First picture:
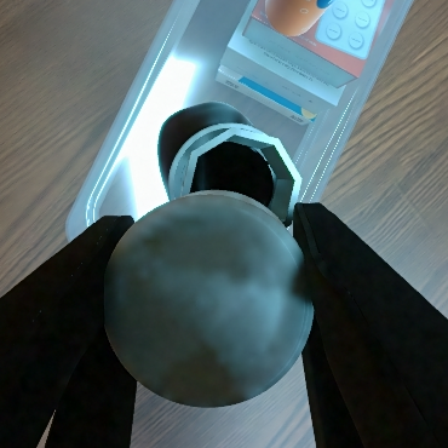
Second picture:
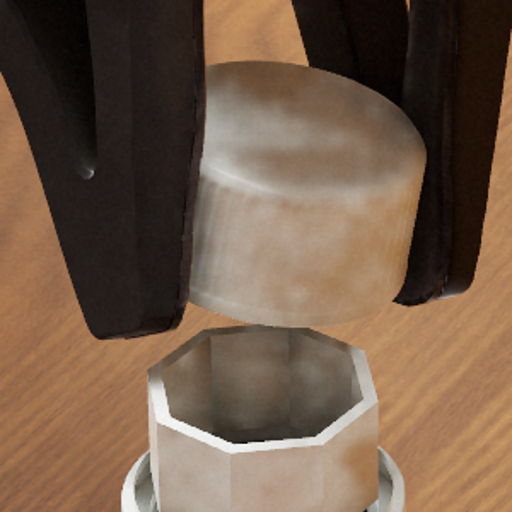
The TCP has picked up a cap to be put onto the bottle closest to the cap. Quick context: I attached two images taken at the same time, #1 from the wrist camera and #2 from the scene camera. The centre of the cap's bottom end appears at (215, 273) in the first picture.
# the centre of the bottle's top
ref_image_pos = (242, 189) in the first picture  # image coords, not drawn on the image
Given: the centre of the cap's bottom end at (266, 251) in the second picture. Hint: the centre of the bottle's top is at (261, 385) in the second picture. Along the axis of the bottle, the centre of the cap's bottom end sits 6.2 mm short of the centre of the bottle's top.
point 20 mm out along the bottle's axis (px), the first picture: (269, 196)
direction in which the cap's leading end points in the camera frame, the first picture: [0.02, -0.01, 1.00]
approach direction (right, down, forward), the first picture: [-0.16, -0.05, 0.99]
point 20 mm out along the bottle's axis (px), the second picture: (258, 221)
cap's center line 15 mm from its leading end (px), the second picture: (290, 129)
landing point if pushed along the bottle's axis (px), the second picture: (267, 301)
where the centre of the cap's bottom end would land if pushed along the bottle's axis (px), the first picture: (211, 264)

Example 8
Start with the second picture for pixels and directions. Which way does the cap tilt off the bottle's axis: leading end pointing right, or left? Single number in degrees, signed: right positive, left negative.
-10

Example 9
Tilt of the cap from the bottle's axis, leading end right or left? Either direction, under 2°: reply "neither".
left

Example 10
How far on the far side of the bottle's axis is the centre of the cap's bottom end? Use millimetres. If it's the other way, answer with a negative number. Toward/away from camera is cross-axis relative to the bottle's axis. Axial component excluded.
16

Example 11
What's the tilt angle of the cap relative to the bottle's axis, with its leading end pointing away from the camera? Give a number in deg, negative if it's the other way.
-1
